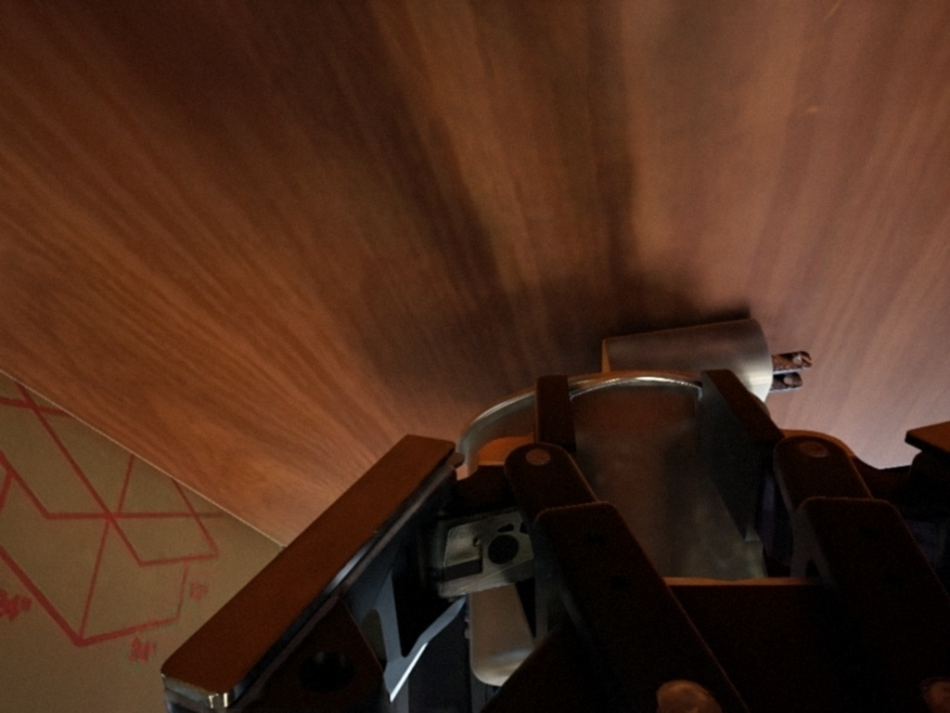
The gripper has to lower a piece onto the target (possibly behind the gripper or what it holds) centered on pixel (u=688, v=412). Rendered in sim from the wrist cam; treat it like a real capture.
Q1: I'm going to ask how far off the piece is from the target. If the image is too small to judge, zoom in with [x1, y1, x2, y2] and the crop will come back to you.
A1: [340, 153, 900, 713]
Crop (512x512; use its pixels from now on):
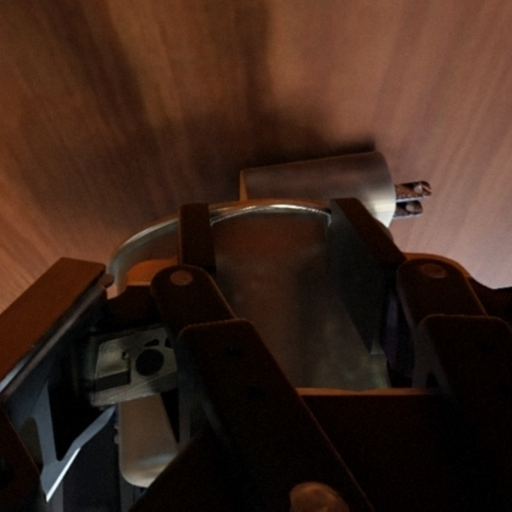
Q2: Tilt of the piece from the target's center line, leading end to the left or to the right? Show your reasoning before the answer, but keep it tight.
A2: Leading end at (245, 262)
20 mm back along its center line: (252, 318)
If it were straight, that would be at (255, 317)
The difference has a component of 3.9 px to the left
At about 3.06 px/mm, that's 3.9 / 3.06 = 1.3 mm
Its tail end leans asin(1.3 / 20) = 4° that way, so its leading end points to the right
Final answer: right
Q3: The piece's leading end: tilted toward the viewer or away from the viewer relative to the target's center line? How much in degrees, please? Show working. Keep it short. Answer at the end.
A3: Leading end at (245, 262)
20 mm back along its center line: (252, 318)
If it were straight, that would be at (255, 317)
The difference has a component of 1.0 px away from the viewer
At about 1.05 px/mm, that's 1.0 / 1.05 = 1.0 mm
Its tail end leans asin(1.0 / 20) = 3° that way, so its leading end points toward the viewer
Final answer: toward, 3°
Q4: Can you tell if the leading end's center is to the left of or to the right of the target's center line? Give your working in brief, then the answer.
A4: Leading end at (245, 262), target at (318, 236)
Gap along the axis ≈ 6.0 mm
Pushed straight on, it lands at (242, 246)
Its miss has a component of 76.2 px to the left
Scale that way ≈ 2.93 px/mm
Offset = 76.2 / 2.93 = 26.0 mm
Final answer: left
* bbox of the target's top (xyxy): [248, 206, 398, 263]
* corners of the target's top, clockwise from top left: (250, 225), (398, 206), (380, 247), (248, 263)
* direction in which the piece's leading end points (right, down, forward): [-0.02, -0.88, 0.48]
